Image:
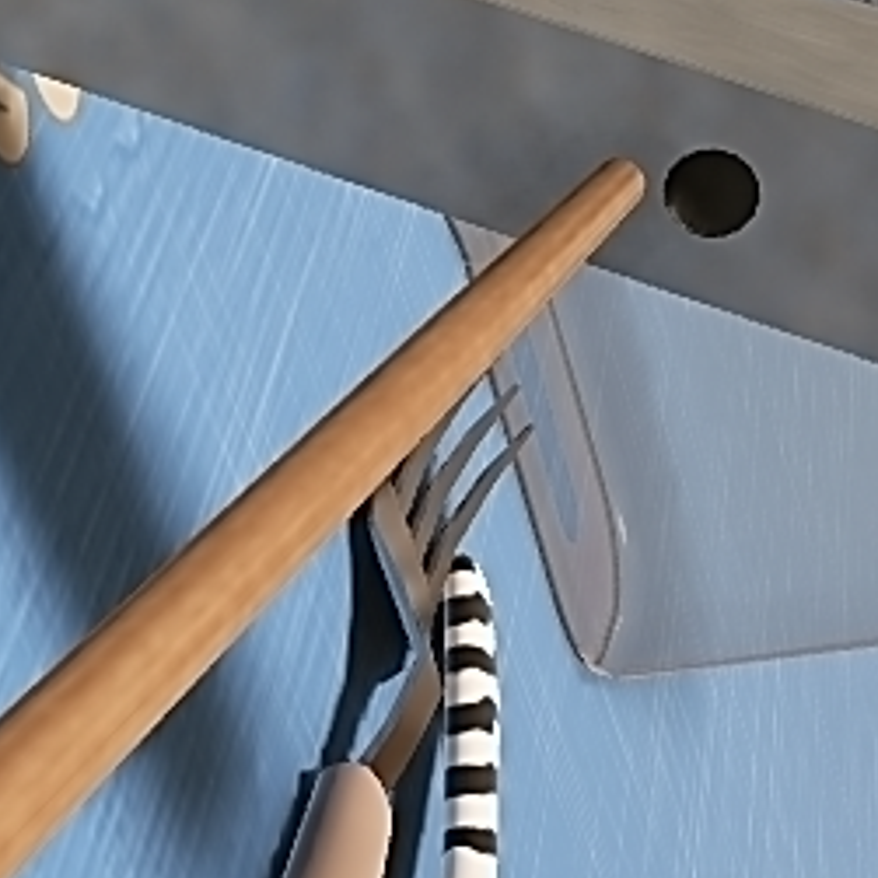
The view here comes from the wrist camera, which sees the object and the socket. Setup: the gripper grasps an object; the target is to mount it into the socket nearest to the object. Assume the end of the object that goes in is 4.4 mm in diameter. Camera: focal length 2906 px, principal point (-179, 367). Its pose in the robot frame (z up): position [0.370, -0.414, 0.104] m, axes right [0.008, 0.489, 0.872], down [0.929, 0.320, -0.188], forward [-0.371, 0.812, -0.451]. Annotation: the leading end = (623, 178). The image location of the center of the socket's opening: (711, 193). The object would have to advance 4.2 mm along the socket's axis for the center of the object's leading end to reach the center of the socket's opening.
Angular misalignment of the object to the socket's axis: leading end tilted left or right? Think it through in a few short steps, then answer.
Leading end at (623, 178)
50 mm back along its center line: (345, 455)
If it were straight, that would be at (506, 432)
The difference has a component of 142.4 px left
At about 17.65 px/mm, that's 142.4 / 17.65 = 8.1 mm
Its back end leans asin(8.1 / 50) = 9° that way, so its leading end points right
Final answer: right

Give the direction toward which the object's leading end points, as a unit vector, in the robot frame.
[-0.62, 0.76, 0.20]

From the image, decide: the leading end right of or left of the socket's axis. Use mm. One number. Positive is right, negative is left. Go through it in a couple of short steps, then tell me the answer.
Leading end at (623, 178), socket at (711, 193)
Gap along the axis ≈ 4.2 mm
Pushed straight in, it lands at (631, 161)
Its miss has a component of 86.0 px left
Scale that way ≈ 14.17 px/mm
Offset = 86.0 / 14.17 = 6.1 mm
Final answer: -6.1

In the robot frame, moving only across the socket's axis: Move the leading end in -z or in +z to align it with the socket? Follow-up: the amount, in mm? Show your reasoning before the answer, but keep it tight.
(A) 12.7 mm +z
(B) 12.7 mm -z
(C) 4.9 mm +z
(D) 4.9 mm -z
Move right ≈ 6.1 mm, along [0.44, 0.36, 0.82]
Move away from the camera ≈ 0.2 mm, along [0.63, 0.52, -0.57]
z: 6.1 × 0.82 + 0.2 × -0.57 = 4.9 mm
Final answer: C

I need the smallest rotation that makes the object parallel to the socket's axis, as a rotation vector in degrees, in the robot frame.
[-9, -7, 0]

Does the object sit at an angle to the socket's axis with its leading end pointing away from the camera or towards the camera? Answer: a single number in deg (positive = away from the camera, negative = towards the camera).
-6

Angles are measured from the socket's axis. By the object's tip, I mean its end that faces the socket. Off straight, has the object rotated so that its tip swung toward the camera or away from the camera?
Toward the camera

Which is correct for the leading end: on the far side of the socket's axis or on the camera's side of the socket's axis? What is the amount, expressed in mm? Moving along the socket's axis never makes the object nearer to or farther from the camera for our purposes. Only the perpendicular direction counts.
camera's side, 0.2 mm

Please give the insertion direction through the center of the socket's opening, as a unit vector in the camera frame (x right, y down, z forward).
[0.37, -0.35, 0.86]

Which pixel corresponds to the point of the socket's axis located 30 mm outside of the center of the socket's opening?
(660, 332)

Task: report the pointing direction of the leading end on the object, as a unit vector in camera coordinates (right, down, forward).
[0.54, -0.38, 0.76]

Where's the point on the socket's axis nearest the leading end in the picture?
(704, 210)

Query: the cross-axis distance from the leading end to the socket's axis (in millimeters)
6.1 mm

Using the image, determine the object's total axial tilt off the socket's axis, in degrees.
11 degrees
